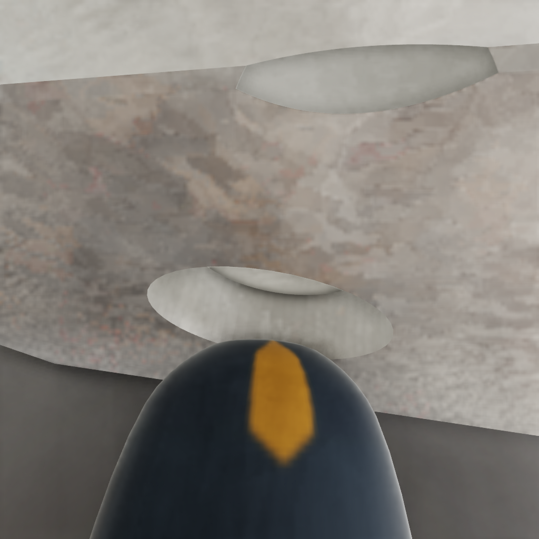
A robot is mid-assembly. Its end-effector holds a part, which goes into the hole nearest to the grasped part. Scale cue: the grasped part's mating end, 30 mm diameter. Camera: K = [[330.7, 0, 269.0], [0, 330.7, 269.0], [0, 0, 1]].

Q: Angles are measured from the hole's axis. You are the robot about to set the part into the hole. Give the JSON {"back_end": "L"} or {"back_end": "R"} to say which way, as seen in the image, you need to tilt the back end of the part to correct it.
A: {"back_end": "L"}

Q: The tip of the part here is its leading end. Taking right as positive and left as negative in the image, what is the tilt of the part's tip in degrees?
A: -6°

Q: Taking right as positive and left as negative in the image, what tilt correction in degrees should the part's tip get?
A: 6°

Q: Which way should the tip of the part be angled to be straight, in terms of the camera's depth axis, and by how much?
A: Away from the camera, 3°

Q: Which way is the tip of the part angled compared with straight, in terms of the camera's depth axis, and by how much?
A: Toward the camera, 3°

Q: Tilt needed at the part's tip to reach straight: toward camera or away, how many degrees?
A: Away, 3°
